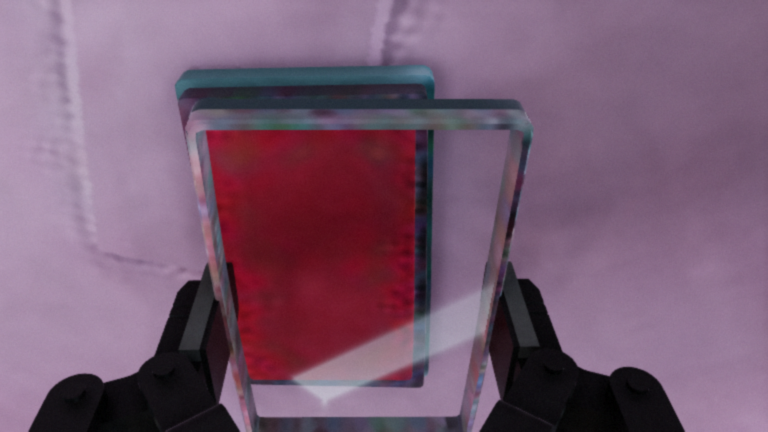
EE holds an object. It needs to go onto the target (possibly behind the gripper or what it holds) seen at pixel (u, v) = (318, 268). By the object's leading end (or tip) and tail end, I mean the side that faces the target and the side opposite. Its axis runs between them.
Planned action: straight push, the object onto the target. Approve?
Not yet. Swing the object's tail end 4° left and 4° closer to the camera, pivoting on its leading end. Twist it 3° counterclockwise, as seen from its tail end. Move the object 13.3 mm left and 11.1 mm farther from the camera. Then push it straight on.
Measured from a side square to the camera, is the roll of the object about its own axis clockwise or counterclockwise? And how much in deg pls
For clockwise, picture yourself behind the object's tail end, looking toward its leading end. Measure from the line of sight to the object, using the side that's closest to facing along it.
0°
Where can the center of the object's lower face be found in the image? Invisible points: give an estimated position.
(358, 297)
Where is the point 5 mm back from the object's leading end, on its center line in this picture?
(358, 309)
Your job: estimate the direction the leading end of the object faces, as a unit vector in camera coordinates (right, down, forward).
[-0.04, -0.62, 0.78]
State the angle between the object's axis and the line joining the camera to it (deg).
46
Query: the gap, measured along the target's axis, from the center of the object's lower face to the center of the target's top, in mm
23.9
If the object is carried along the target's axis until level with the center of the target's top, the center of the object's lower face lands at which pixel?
(362, 247)
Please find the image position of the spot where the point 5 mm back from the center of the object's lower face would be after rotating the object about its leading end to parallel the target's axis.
(357, 309)
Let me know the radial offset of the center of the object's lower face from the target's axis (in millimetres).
17.4
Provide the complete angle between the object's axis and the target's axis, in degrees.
5
